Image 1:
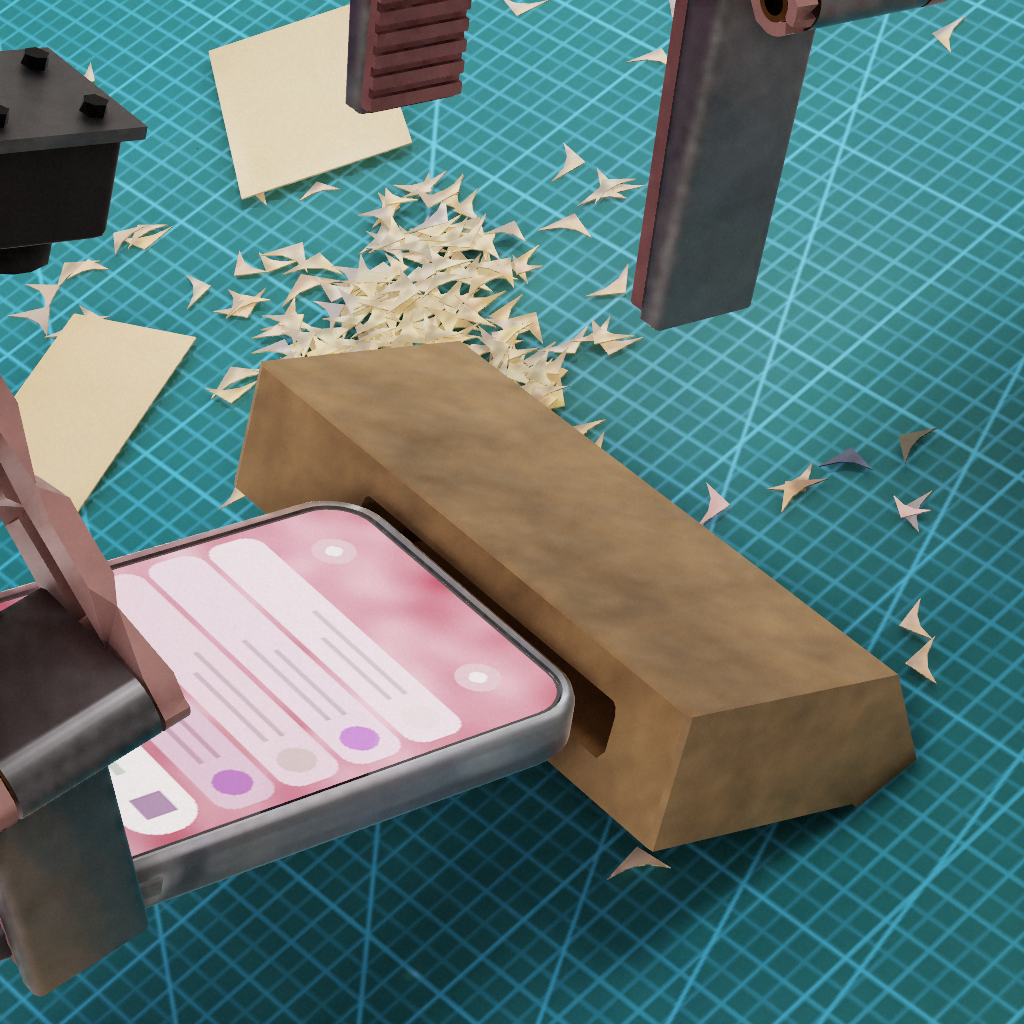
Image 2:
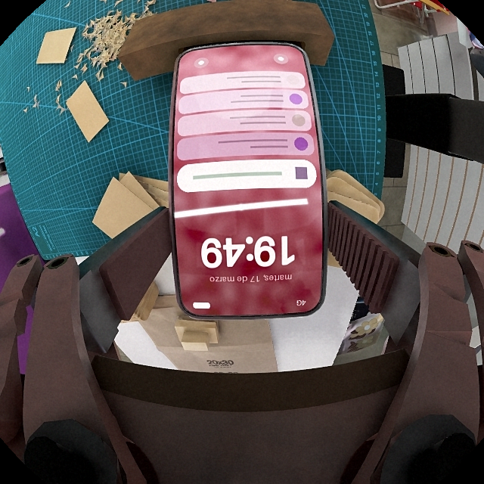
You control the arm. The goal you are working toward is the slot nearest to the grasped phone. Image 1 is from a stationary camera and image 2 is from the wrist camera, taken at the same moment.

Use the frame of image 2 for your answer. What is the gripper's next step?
Tilt the grasped phone's tail end 8° closer to the camera, pivoting on its leading end. Move the grasped phone 2.1 mm farther from the camera. Then push it straight in.
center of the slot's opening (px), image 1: [478, 622]
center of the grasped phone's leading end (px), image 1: [469, 613]
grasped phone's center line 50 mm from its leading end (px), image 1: [231, 690]
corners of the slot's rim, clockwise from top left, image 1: [364, 492], [618, 705], [601, 762], [351, 547]
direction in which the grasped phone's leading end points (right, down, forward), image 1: [0.79, -0.24, 0.57]
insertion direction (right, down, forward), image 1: [0.77, -0.11, 0.63]
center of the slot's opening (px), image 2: [241, 47]
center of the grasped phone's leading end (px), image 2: [240, 47]
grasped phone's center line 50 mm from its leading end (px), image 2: [244, 115]
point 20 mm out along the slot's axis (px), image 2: [241, 67]
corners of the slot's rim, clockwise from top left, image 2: [177, 48], [306, 42], [303, 55], [182, 61]
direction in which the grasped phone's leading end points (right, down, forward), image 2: [-0.04, -0.99, -0.12]
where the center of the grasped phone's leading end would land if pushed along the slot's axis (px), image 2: [240, 44]
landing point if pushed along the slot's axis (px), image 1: [480, 611]
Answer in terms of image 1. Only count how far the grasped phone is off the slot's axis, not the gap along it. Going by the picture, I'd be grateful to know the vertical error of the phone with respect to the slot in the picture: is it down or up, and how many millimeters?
Up, 1.9 mm
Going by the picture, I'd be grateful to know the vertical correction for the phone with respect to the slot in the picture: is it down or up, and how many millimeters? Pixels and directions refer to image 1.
Down, 1.9 mm
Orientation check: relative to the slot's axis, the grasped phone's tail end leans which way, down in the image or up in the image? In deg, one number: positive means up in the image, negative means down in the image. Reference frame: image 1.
-7
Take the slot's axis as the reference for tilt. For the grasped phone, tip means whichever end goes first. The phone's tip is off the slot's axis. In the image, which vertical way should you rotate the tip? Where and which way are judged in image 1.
Down
